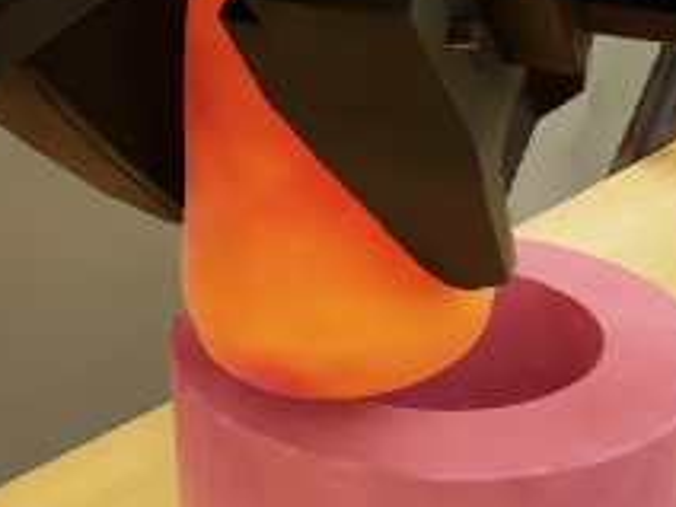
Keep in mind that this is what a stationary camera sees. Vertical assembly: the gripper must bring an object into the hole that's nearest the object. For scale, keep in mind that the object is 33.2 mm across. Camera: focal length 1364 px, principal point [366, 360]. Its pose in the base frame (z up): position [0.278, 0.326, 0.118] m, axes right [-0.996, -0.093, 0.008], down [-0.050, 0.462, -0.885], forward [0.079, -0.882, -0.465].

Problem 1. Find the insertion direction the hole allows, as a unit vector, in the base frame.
[0.00, 0.00, -1.00]
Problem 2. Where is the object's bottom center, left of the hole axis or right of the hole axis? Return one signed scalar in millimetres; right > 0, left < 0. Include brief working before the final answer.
Bottom at [344, 316], hole at [439, 329]
Gap along the axis ≈ 2.6 mm
Pushed straight in, it lands at [344, 337]
Its miss has a component of 95.3 px left
Scale that way ≈ 9.15 px/mm
Offset = 95.3 / 9.15 = 10.4 mm
Answer: -10.4
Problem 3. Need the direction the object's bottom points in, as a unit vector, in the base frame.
[-0.05, -0.17, -0.98]
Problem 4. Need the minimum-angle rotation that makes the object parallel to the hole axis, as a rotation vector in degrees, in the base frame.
[10, -3, 0]
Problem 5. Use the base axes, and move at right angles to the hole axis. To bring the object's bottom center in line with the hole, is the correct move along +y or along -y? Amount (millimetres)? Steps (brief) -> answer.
Move right ≈ 10.4 mm, along [-1.00, -0.07, 0.00]
Move farther from the camera ≈ 2.3 mm, along [0.07, -1.00, 0.00]
y: 10.4 × -0.07 + 2.3 × -1.0 = -3.0 mm
Answer: -y, 3.0 mm
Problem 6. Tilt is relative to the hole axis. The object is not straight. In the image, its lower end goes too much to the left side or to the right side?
right
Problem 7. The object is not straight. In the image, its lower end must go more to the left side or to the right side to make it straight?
left
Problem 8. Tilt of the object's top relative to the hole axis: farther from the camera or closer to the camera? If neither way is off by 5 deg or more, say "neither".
closer
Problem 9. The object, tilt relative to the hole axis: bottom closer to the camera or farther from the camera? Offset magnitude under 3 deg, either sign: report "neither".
farther
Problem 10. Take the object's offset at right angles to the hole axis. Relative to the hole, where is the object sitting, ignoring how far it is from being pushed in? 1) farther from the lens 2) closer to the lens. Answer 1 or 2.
2
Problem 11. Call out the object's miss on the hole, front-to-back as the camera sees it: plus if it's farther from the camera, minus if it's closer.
-2.3 mm
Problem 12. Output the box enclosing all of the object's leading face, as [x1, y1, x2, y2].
[198, 238, 490, 408]
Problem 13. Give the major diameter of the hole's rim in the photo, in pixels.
328 px
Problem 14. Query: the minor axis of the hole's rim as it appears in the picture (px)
146 px
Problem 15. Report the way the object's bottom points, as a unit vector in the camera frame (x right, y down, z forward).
[0.06, 0.79, 0.60]
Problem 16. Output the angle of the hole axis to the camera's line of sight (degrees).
64 deg
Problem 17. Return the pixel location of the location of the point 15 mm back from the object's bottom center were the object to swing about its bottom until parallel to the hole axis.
[344, 184]
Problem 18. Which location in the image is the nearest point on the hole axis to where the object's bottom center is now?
[440, 308]
